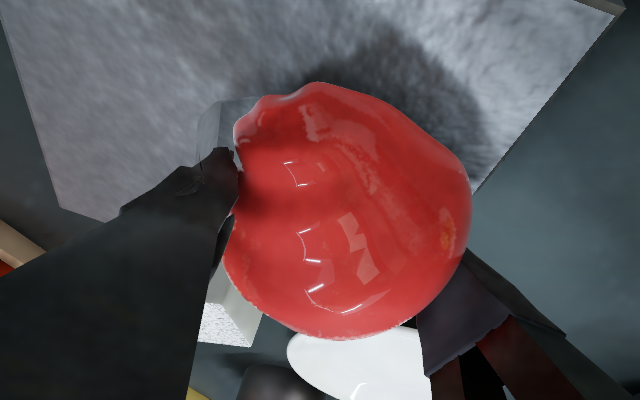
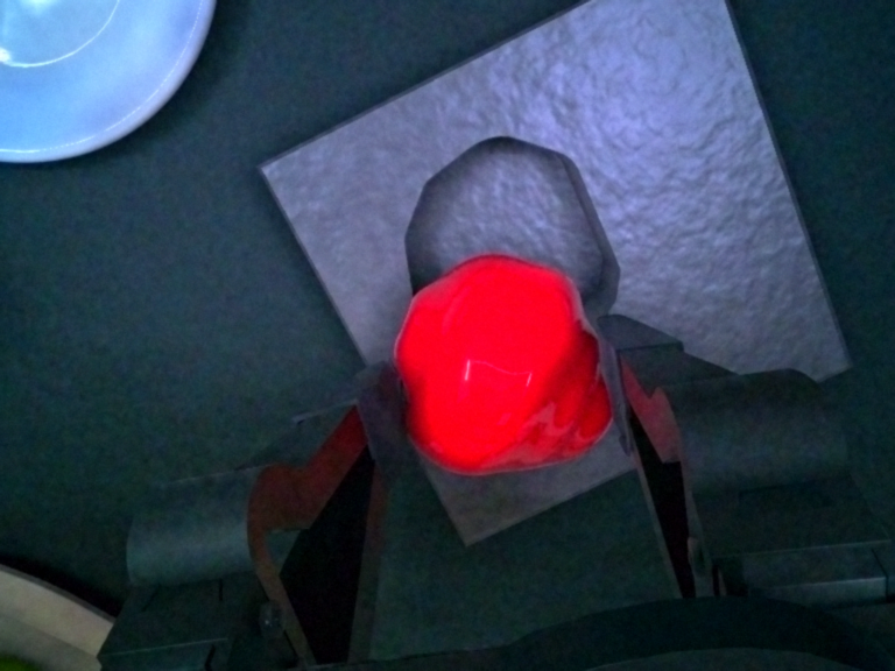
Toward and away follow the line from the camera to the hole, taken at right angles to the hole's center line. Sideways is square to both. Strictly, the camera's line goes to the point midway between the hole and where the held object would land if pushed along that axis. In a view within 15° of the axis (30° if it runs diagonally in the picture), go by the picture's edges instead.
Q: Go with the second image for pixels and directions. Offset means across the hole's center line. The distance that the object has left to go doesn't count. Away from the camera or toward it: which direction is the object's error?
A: Away from the camera.
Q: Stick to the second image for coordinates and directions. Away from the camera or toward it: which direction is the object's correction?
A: Toward the camera.
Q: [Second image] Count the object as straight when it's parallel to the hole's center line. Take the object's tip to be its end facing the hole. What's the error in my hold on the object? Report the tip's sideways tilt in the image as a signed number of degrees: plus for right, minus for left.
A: 12.6°
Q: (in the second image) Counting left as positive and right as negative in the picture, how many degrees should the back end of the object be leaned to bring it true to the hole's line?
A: -12.6°
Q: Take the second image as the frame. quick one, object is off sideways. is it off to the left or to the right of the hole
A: to the left
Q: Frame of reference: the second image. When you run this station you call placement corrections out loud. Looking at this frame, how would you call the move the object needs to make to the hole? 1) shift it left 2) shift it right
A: 2
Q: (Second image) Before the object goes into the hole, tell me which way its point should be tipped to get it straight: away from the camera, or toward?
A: Away
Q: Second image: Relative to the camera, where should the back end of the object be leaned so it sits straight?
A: Toward the camera
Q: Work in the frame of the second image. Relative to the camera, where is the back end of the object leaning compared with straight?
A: Away from the camera
